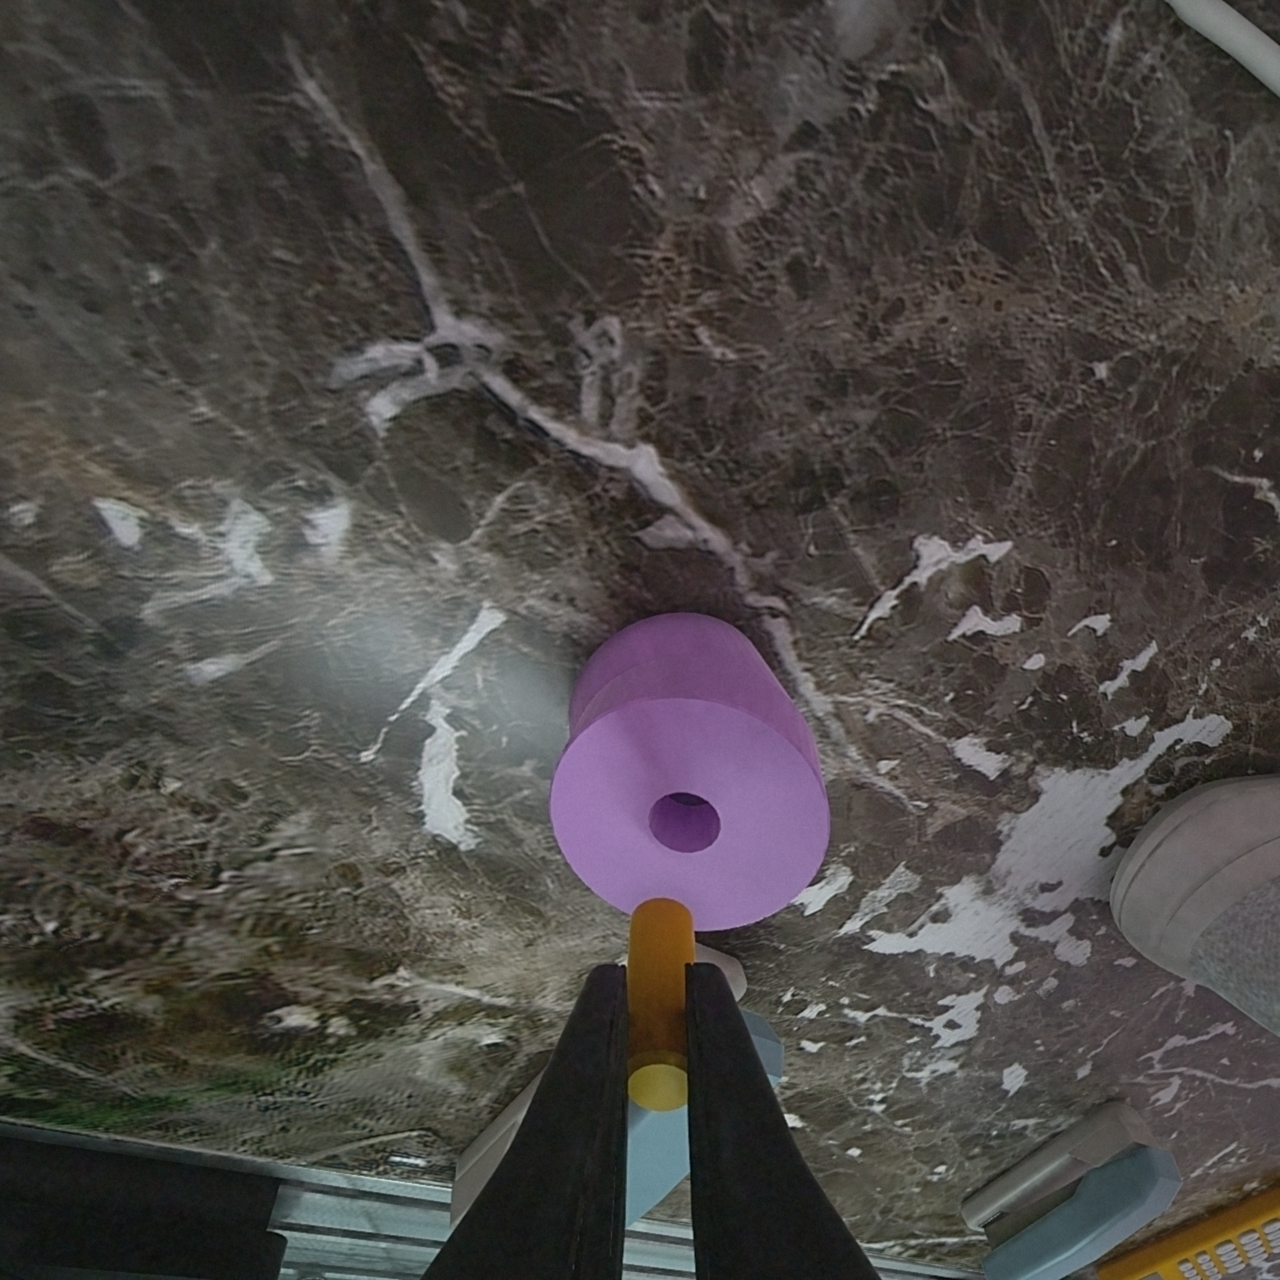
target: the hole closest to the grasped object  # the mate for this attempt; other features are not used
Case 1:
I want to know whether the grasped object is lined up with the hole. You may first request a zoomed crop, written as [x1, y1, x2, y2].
[420, 680, 910, 1170]
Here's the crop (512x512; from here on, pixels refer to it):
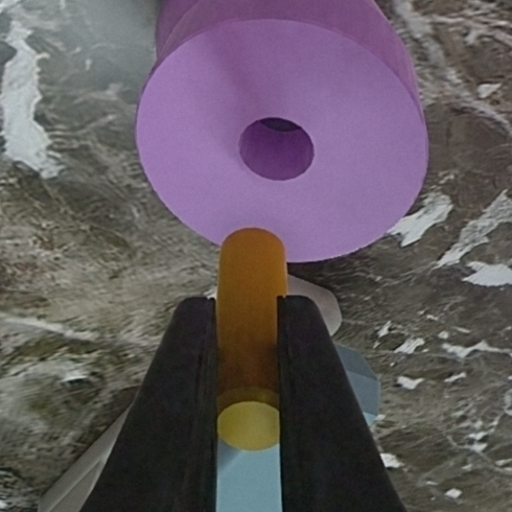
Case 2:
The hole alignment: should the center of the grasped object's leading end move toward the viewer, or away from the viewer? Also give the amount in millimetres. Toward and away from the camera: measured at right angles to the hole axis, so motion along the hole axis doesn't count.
Toward, 11.6 mm
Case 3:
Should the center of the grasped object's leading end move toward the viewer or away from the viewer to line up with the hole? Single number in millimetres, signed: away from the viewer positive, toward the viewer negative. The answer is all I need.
-11.6
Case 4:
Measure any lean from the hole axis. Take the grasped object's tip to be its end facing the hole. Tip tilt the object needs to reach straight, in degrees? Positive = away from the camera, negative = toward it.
-2°
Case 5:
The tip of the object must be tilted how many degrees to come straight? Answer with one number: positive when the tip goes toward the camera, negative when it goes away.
+2°
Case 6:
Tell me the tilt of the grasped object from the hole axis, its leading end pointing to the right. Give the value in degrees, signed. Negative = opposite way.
-7
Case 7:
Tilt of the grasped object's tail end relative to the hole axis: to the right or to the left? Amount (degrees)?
Right, 7°
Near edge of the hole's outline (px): (281, 117)
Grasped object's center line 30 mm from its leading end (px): (251, 412)
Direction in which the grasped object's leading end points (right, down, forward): [0.04, -0.33, 0.94]
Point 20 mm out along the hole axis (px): (264, 223)
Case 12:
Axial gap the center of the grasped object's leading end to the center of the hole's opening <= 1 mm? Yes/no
No
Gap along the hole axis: 14.3 mm
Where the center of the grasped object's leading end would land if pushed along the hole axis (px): (261, 195)
